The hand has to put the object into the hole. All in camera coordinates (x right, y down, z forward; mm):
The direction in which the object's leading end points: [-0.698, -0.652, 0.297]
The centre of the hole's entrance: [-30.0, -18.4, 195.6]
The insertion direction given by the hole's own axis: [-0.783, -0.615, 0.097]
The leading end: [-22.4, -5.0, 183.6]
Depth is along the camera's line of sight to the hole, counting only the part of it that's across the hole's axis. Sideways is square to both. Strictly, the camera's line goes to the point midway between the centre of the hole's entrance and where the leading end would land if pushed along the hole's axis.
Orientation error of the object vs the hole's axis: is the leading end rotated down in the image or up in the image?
Up
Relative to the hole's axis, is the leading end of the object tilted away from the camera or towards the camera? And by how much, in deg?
Away, 12 degrees
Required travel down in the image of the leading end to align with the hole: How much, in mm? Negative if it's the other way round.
-6.2
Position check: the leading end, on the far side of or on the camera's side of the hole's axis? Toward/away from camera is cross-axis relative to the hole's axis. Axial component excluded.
Camera's side
